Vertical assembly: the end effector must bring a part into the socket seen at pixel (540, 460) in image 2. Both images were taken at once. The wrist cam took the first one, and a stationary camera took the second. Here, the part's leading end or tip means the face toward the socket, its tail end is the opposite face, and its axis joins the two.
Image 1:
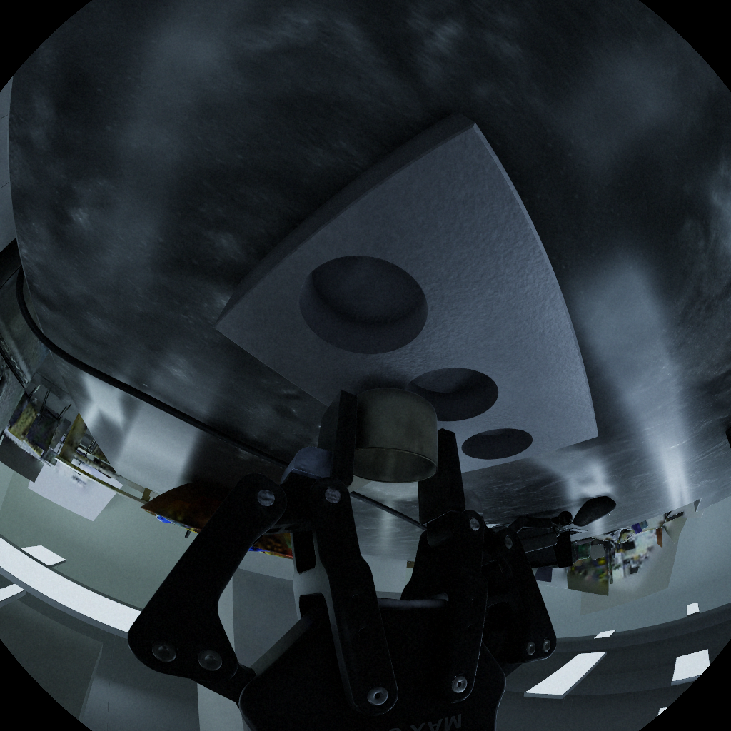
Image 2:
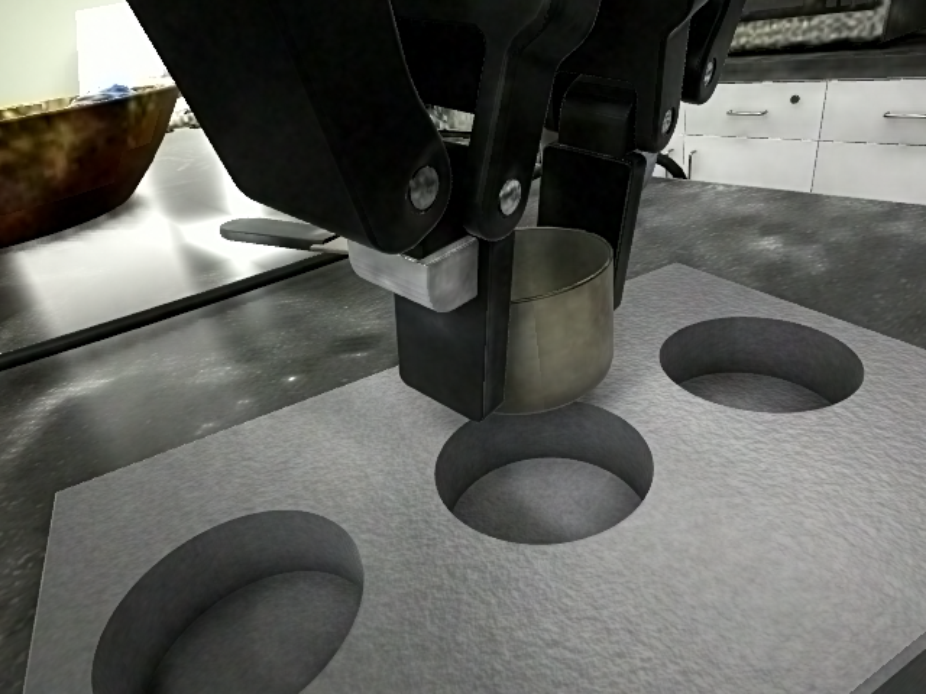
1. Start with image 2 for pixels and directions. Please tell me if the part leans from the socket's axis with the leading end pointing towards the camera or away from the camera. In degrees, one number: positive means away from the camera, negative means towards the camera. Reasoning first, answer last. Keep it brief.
If it were straight, the part would be seen about 58° from end-on
It's seen about 58° from end-on
Its tail end leans 58 - 58 = 0°
Answer: 0
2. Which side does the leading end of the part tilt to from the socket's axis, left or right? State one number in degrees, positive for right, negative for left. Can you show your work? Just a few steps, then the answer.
Leading end at x=524, y=372
20 mm back along its center line: x=514, y=293
If it were straight, that would be at x=516, y=293
The difference has a component of 1.9 px left
At about 4.71 px/mm, that's 1.9 / 4.71 = 0.4 mm
Its tail end leans asin(0.4 / 20) = 1° that way, so its leading end points right
Answer: +1
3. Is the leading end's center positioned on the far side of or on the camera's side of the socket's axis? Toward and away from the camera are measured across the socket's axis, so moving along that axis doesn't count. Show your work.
Image 2: leading end at x=524, y=372, socket at x=540, y=460
Image 1: leading end at x=391, y=408, socket at x=450, y=398
Let g be the gap along the axis, d the offset away from image 2's camera, and s the offset to the right in image 2
s ≈ -1.6 mm
In image 2 it looks 20.1 mm out along the axis: 0.76 g + 0.65 d + 0.01 s = 20.1
In image 1 it looks -26.0 mm across the axis (right is positive): -1.0 d + 0.06 s = -26.0
Solving: g = 4.3 mm, d = 25.9 mm
Answer: far side
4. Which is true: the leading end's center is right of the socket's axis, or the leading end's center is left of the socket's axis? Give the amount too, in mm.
left, 1.6 mm
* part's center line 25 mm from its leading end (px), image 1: x=386, y=462
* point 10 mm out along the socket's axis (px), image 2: x=537, y=419
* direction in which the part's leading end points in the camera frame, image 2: [0.15, 0.87, 0.48]
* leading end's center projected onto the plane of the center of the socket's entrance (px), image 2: x=526, y=387
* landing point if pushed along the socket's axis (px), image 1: x=392, y=400
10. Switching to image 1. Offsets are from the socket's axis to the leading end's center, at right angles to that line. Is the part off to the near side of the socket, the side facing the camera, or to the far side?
far
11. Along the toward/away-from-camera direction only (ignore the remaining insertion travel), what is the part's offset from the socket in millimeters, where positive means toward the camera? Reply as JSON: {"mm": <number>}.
{"mm": -2.8}
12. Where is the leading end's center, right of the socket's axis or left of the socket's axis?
left
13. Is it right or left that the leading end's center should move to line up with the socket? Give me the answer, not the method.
right
